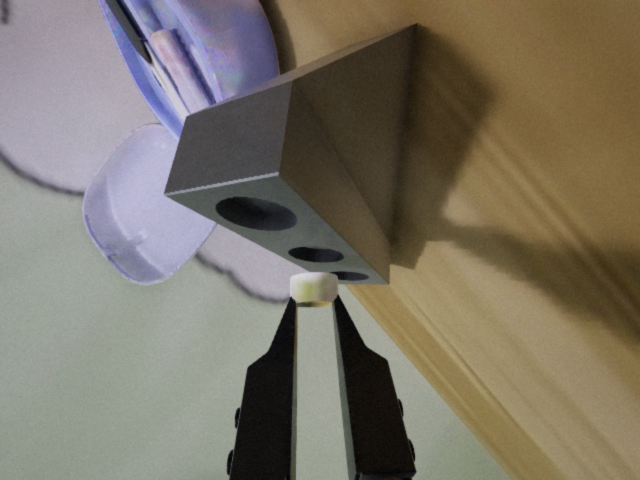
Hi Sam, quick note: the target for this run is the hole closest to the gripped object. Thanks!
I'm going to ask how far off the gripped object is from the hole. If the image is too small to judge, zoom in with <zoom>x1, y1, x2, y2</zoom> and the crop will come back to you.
<zoom>280, 230, 400, 350</zoom>
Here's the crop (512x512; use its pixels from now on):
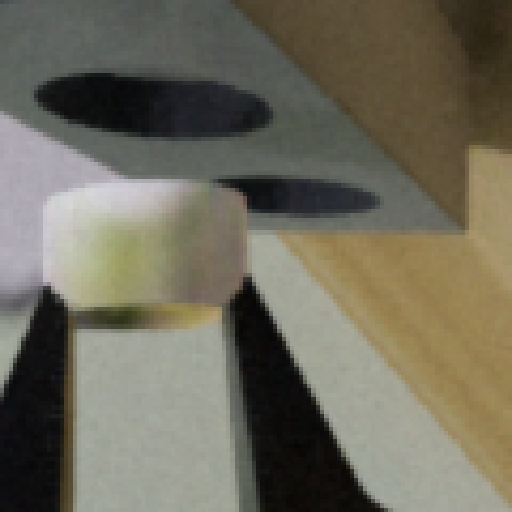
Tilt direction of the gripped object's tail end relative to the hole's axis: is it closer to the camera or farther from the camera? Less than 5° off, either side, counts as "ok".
ok
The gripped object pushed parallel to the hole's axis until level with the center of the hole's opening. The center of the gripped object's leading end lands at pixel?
(153,109)
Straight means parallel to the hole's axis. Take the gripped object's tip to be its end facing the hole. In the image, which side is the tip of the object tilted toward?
Left
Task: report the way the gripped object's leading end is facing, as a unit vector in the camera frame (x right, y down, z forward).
[-0.04, -0.94, 0.35]
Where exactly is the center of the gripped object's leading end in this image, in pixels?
(144,204)
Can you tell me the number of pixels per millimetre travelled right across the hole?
10.1
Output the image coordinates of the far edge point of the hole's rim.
(151,137)
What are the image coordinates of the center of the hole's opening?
(154,108)
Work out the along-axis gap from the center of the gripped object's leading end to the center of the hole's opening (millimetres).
10
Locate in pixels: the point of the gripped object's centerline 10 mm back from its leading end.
(148,308)
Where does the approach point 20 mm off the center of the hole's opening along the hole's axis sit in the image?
(136,312)
